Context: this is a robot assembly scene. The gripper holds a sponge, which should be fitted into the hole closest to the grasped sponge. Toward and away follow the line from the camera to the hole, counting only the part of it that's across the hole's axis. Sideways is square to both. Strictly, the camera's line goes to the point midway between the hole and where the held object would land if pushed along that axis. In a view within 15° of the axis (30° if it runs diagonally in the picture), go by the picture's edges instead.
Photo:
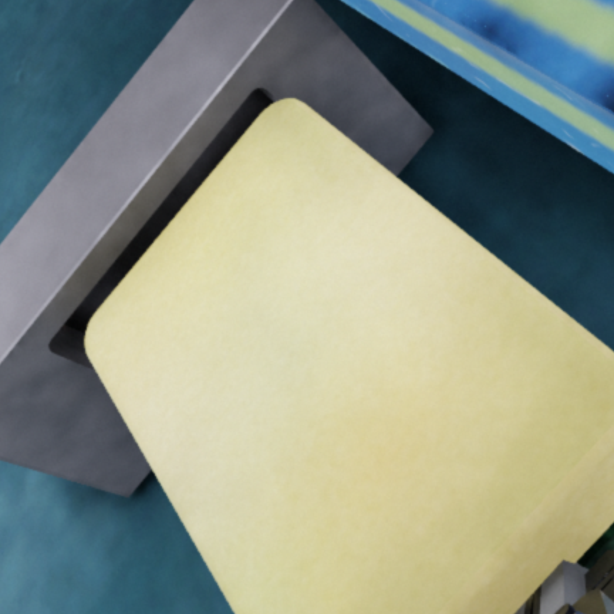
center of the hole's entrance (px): [191, 244]
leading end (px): [213, 238]
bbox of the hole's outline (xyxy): [43, 83, 330, 386]
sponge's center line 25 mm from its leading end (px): [262, 295]
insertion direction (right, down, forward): [-0.54, -0.53, 0.65]
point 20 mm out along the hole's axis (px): [235, 291]
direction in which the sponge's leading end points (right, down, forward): [-0.47, -0.52, 0.72]
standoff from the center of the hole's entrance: 4 mm
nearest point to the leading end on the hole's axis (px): [199, 252]
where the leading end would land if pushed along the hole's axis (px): [205, 230]
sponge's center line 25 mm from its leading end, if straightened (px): [271, 297]

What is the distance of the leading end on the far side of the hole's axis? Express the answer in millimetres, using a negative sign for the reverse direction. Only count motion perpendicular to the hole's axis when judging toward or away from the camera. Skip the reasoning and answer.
0

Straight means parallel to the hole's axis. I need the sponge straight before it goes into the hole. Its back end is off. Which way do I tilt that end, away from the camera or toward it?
Away from the camera.

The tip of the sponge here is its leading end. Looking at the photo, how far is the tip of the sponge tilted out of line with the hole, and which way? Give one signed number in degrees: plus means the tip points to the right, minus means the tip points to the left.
2°

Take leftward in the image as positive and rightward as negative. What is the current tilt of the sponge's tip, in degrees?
-2°

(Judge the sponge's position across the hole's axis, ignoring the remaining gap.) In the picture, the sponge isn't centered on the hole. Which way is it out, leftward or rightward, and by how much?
Rightward, 5 mm
